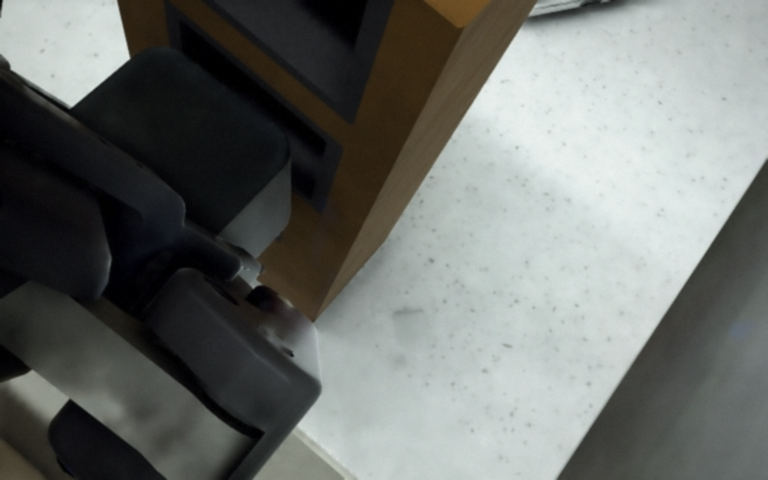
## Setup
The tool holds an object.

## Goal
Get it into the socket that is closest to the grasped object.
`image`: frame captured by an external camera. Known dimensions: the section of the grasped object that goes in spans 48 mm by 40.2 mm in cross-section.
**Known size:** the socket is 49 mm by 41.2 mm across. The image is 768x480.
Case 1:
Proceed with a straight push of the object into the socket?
Not yet. Twist the object 5 degrees clockwise, as seen from its back end. Then guide it straight in.
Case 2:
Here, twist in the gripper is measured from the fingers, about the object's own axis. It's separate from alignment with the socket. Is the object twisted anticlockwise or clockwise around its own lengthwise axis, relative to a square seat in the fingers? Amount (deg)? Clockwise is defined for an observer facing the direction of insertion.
1 degree anticlockwise
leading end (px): [237, 128]
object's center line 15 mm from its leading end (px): [198, 165]
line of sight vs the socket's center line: 69 degrees
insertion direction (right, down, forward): [0.62, -0.70, 0.35]
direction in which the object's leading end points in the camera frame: [0.62, -0.70, 0.36]
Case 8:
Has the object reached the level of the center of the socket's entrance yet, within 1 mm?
no
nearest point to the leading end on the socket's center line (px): [237, 129]
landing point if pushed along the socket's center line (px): [250, 116]
